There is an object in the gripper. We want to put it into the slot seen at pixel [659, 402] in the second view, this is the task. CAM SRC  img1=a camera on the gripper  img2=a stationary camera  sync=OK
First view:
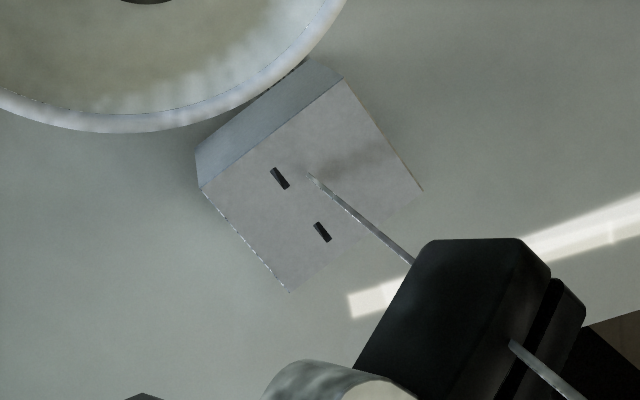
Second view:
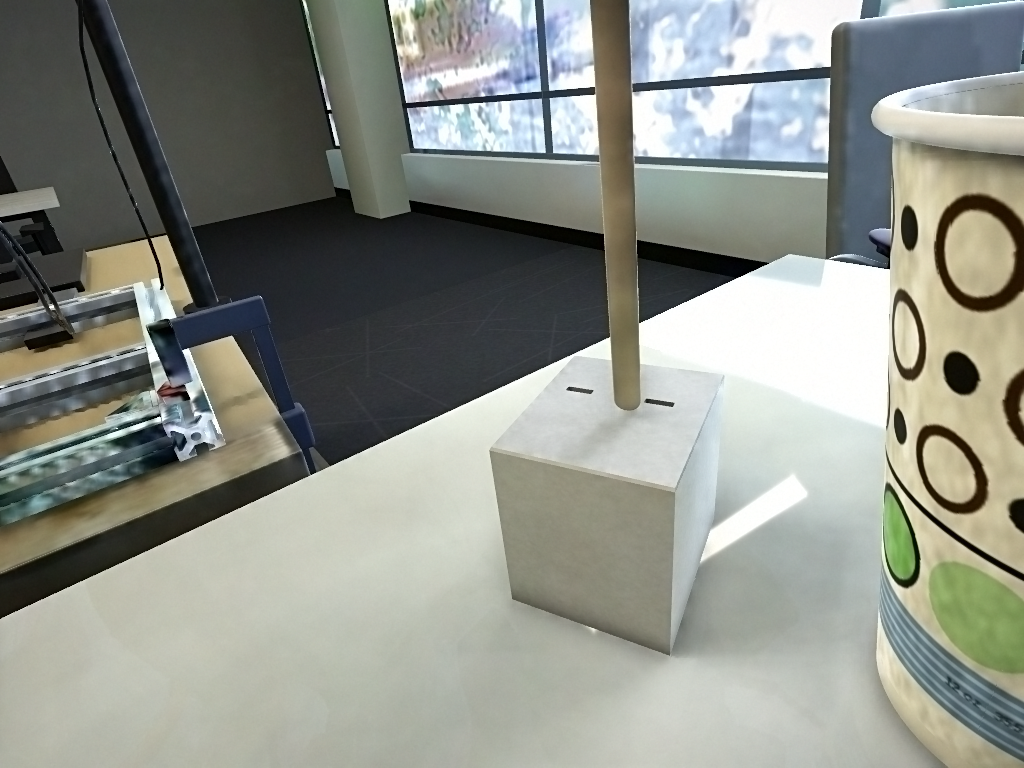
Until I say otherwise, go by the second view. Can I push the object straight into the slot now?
Not yet. Tilt the object's rear end 5° to the far side, pivoting on its leading end. Roll it 10° clockwise, as seen from its rear end. Shift the object 7.5 mm right and 5.3 mm to the far side. Then push it straight in.
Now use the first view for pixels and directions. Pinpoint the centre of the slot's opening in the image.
(279, 178)
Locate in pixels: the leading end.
(312, 178)
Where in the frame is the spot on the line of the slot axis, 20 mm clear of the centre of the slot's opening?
(291, 199)
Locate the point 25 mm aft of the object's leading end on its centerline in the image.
(338, 200)
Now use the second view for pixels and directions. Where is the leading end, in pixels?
(627, 409)
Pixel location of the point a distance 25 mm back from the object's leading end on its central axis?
(623, 316)
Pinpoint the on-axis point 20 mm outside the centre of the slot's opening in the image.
(660, 328)
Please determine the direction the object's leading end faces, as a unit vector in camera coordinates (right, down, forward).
[0.14, 0.83, 0.54]
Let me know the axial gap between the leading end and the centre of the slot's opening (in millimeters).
1.2
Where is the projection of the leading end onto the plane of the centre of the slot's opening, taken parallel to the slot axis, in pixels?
(628, 413)
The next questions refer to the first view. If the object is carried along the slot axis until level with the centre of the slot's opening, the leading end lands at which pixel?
(311, 177)
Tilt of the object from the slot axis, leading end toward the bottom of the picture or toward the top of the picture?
down
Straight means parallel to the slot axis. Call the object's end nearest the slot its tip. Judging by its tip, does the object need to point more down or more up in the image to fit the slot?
up
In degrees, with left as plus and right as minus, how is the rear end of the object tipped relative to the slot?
-4°
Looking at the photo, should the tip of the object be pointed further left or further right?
It should be pointed further right.
